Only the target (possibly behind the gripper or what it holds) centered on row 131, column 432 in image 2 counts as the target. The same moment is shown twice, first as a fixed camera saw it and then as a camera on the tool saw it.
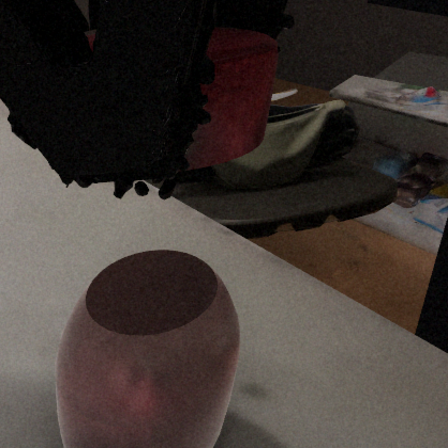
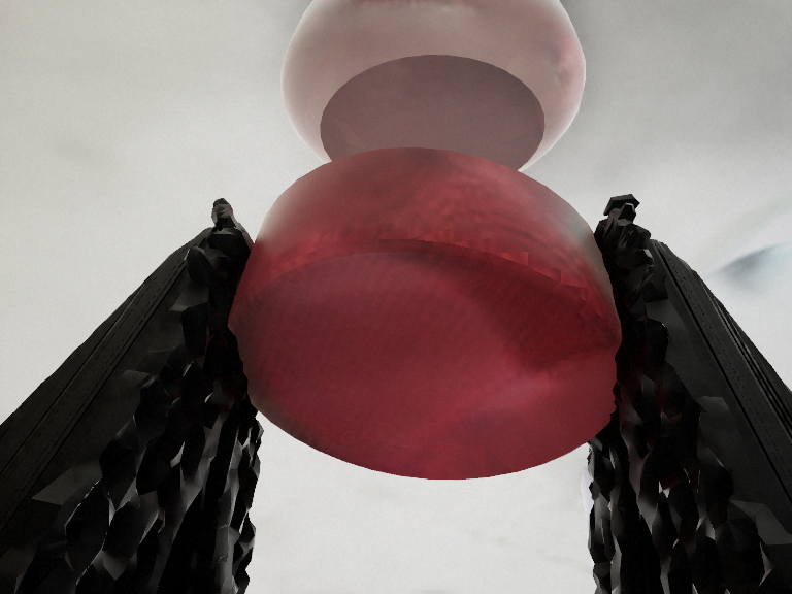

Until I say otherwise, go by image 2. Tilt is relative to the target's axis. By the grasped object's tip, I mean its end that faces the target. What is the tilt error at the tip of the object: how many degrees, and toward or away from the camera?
2° away from the camera
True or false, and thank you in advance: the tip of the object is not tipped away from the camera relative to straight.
False
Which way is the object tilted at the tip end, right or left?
Right
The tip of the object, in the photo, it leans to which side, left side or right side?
right
